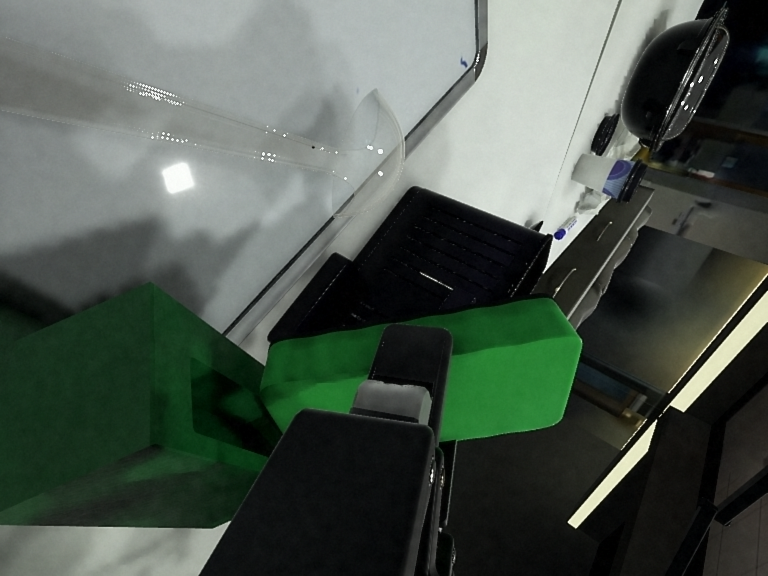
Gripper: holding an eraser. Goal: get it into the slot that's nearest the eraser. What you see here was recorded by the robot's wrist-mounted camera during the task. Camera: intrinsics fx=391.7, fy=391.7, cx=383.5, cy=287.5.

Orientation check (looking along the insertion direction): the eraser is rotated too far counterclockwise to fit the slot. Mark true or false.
False
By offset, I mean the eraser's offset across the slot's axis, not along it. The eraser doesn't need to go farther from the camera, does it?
No, it doesn't.
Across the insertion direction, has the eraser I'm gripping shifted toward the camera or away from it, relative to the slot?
It has shifted away from the camera.
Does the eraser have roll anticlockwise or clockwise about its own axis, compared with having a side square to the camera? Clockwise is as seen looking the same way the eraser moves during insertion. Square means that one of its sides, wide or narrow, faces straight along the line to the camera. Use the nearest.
Clockwise
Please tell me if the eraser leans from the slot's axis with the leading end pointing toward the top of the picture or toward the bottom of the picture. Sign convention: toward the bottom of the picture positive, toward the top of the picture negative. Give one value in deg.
-14.2
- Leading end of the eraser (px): [283, 406]
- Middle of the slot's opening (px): [246, 417]
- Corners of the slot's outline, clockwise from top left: [188, 354], [279, 408], [290, 465], [193, 431]
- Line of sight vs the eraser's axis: 71.1°
